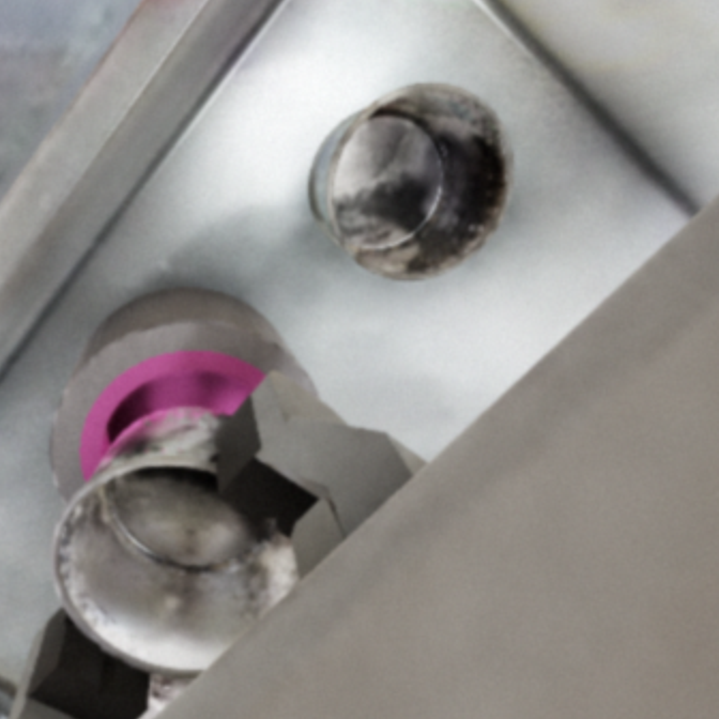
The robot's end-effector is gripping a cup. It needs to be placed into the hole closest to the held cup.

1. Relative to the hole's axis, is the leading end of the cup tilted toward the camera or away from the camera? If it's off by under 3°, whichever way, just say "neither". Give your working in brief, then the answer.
Leading end at (194, 490)
20 mm back along its center line: (180, 559)
If it were straight, that would be at (201, 561)
The difference has a component of 3.0 px toward the camera
At about 4.9 px/mm, that's 3.0 / 4.9 = 0.6 mm
Its tail end leans asin(0.6 / 20) = 2° that way, so its leading end points away from the camera
=> neither

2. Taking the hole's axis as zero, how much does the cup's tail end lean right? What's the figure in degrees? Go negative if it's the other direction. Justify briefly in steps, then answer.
Leading end at (194, 490)
20 mm back along its center line: (180, 559)
If it were straight, that would be at (201, 561)
The difference has a component of 20.4 px left
At about 5.92 px/mm, that's 20.4 / 5.92 = 3.4 mm
Its tail end leans asin(3.4 / 20) = 10° that way, so its leading end points right
=> -10

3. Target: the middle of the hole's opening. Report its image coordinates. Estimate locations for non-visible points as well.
(191, 454)

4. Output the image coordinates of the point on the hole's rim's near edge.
(183, 370)

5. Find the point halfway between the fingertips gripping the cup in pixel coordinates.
(181, 521)

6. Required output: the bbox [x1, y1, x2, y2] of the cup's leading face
[103, 403, 289, 569]

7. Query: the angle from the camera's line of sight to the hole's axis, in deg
31°

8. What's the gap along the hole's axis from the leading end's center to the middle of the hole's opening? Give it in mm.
13.9 mm

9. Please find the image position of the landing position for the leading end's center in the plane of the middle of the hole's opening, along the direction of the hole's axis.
(190, 454)
